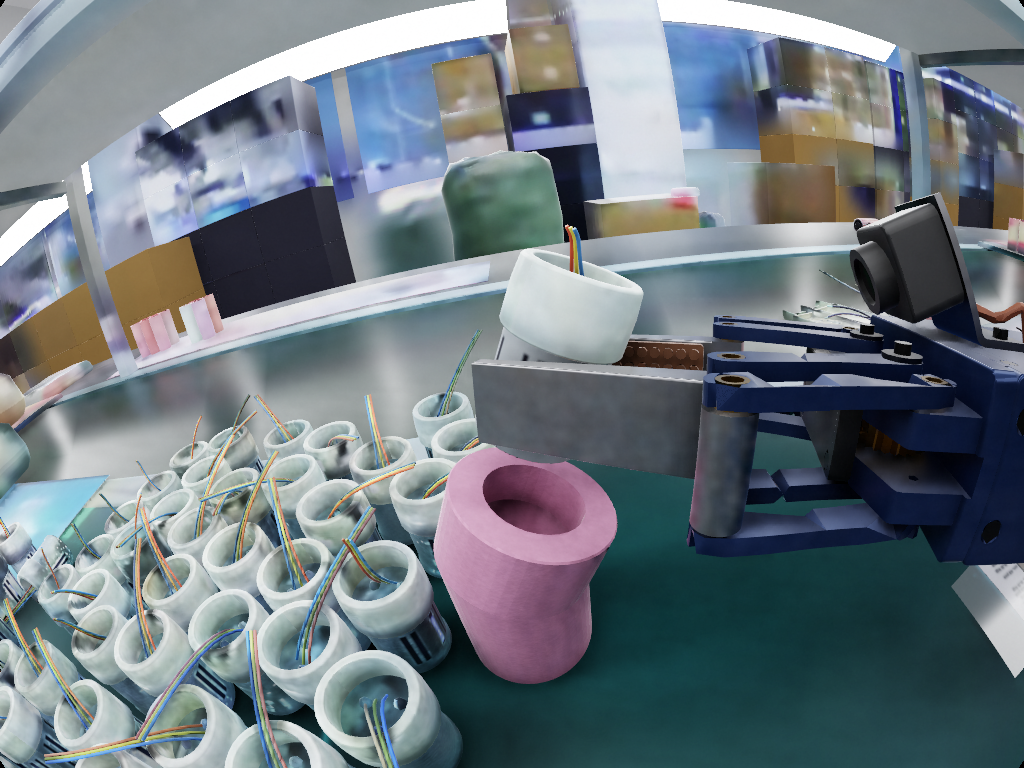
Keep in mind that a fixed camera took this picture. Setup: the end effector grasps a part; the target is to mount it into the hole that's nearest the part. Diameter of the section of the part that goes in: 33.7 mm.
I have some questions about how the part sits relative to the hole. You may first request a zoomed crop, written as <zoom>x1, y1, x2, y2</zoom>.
<zoom>270, 170, 690, 590</zoom>
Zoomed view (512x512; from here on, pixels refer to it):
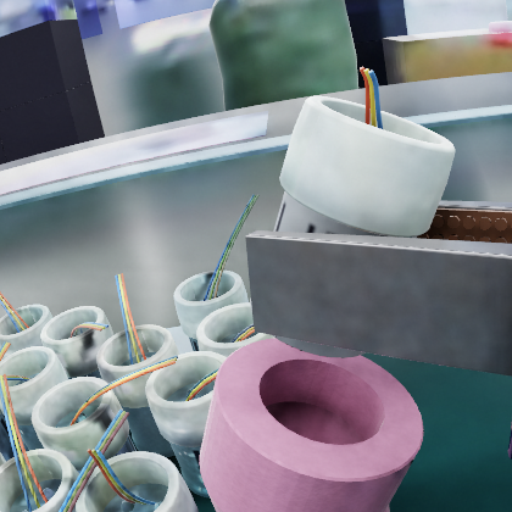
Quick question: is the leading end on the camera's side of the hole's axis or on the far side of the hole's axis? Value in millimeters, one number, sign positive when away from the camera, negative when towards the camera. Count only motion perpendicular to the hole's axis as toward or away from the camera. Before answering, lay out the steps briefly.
Leading end at (314, 318), hole at (323, 398)
Gap along the axis ≈ 19.7 mm
Pushed straight in, it lands at (295, 378)
Its miss has a component of 10.4 px away from the camera
Scale that way ≈ 2.19 px/mm
Offset = 10.4 / 2.19 = 4.7 mm
Final answer: 4.7
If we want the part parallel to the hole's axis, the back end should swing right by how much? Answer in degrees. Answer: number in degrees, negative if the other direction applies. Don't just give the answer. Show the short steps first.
Leading end at (314, 318)
50 mm back along its center line: (379, 129)
If it were straight, that would be at (373, 127)
The difference has a component of 6.4 px right
At about 4.52 px/mm, that's 6.4 / 4.52 = 1.4 mm
Its back end leans asin(1.4 / 50) = 2° that way, so its leading end points left
Final answer: -2
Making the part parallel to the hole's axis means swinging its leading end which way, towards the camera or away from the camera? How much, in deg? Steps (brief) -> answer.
If it were straight, the part would be seen about 61° from end-on
It's seen about 60° from end-on
Its back end leans 61 - 60 = 1° towards the camera, so its leading end points away from the camera
Final answer: 1° towards
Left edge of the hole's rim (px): (261, 377)
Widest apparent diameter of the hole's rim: 130 px
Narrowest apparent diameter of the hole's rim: 78 px
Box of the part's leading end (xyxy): [249, 283, 376, 359]
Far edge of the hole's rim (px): (333, 364)
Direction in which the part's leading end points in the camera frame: [-0.27, 0.87, 0.42]
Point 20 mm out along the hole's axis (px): (345, 337)
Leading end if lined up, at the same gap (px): (345, 338)
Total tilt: 2°
